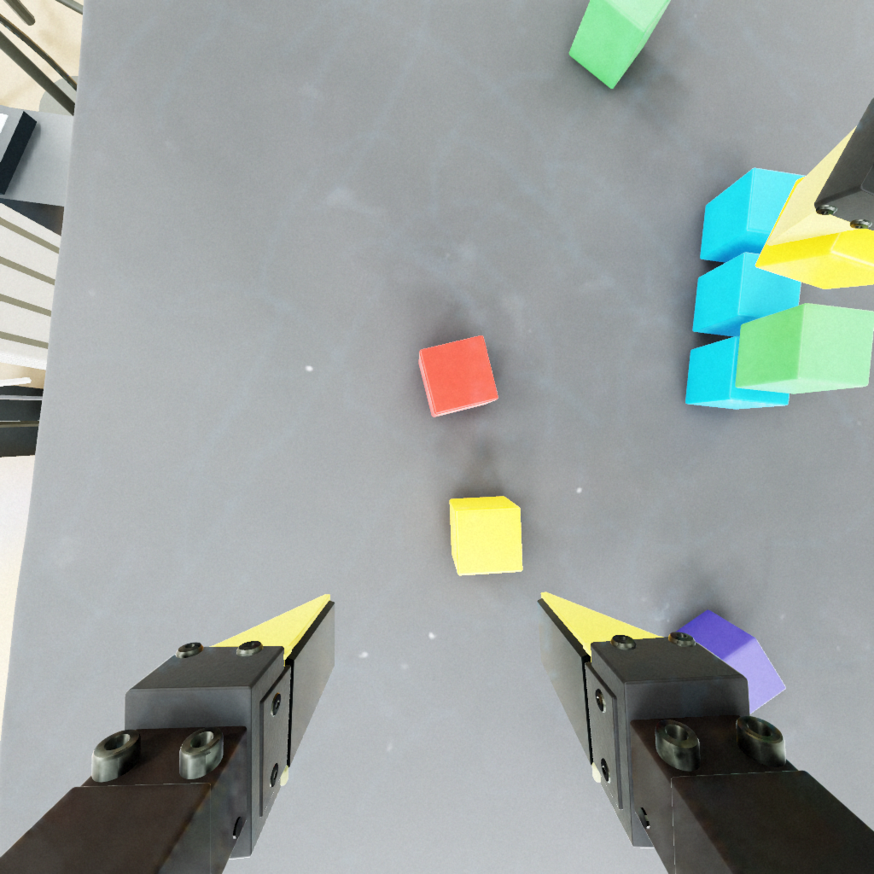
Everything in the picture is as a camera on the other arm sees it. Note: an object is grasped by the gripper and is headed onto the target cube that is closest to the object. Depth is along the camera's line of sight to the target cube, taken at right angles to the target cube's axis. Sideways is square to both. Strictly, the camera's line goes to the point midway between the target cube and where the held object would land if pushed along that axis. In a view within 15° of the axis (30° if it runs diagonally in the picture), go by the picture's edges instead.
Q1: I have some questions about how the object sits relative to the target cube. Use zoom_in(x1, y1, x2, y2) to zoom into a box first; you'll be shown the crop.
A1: zoom_in(560, 110, 860, 410)
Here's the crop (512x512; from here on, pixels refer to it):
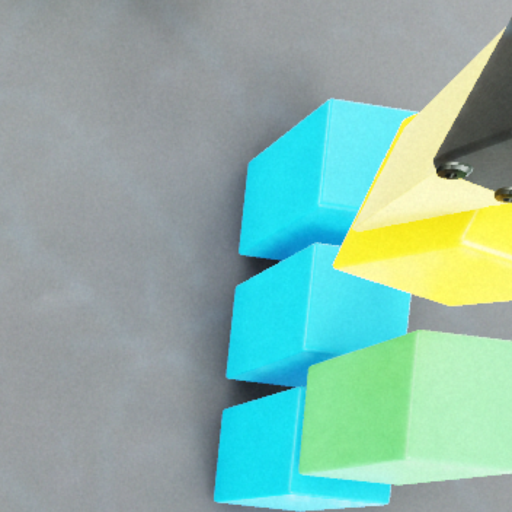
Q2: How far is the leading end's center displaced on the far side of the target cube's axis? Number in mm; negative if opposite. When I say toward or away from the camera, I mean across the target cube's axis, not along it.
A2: -18.3
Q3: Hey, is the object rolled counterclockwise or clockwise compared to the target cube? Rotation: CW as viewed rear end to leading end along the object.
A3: Clockwise
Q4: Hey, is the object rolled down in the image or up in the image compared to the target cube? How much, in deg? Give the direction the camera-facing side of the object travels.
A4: Up, 10°
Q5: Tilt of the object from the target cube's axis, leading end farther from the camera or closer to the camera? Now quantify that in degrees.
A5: Farther, 11°
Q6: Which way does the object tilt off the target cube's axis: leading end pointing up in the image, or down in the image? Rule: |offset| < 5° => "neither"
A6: Up
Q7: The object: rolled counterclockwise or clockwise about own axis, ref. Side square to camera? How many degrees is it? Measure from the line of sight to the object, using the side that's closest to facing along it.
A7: Clockwise, 29°
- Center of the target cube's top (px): (361, 302)
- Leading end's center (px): (426, 216)
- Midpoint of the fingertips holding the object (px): (451, 208)
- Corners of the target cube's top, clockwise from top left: (315, 240), (418, 254), (406, 363), (303, 350)
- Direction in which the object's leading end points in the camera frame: [0.02, -0.29, 0.96]
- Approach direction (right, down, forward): [-0.06, -0.01, 1.00]
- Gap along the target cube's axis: 36.6 mm
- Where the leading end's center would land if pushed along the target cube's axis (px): (285, 286)
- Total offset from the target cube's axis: 22.2 mm
